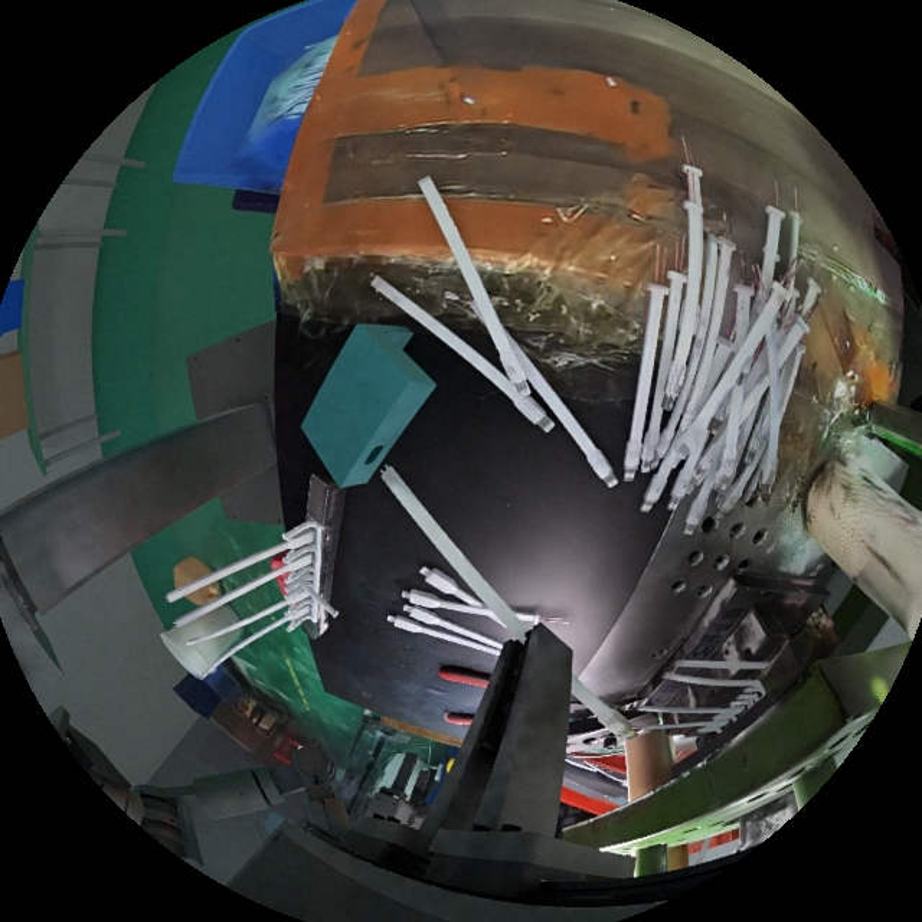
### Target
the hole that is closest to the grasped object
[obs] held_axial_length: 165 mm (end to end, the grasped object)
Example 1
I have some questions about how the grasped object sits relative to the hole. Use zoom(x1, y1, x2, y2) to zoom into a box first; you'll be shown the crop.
zoom(280, 380, 430, 530)
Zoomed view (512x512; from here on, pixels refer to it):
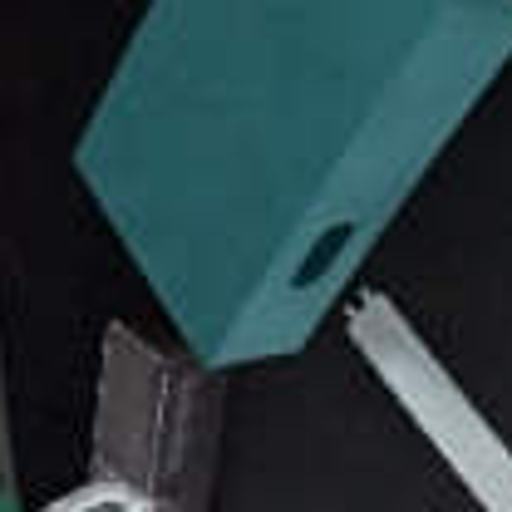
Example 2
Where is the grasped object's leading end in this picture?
[354, 298]
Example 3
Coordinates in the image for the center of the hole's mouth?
[322, 256]
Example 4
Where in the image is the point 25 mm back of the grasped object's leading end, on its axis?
[488, 461]
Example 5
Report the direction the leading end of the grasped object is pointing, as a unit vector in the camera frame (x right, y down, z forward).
[-0.66, -0.73, 0.20]
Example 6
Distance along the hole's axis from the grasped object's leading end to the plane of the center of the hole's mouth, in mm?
6 mm
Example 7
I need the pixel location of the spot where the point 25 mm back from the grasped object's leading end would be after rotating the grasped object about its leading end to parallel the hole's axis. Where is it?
[482, 461]
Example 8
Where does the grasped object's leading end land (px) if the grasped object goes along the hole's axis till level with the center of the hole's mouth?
[327, 262]
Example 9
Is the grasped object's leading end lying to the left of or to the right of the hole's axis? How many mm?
0 mm
